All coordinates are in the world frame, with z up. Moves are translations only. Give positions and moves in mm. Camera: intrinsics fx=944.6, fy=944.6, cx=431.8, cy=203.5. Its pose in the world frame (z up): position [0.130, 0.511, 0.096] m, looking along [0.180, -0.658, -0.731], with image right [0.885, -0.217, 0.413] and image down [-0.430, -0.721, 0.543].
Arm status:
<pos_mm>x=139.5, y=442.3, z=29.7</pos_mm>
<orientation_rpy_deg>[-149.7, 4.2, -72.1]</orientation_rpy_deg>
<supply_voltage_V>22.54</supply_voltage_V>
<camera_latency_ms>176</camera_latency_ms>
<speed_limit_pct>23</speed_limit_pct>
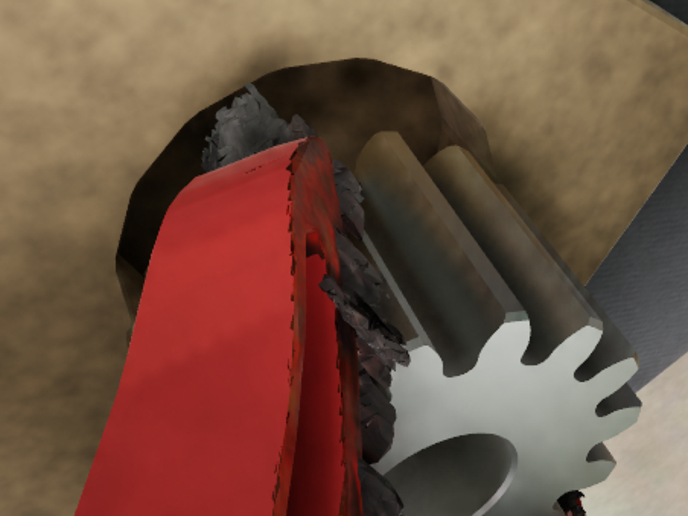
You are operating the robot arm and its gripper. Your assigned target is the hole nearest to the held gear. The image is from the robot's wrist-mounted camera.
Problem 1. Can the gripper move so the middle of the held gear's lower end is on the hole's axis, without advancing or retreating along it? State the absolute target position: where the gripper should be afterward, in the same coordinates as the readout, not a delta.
x=141.2, y=444.5, z=29.7
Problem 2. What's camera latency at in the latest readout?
176 ms
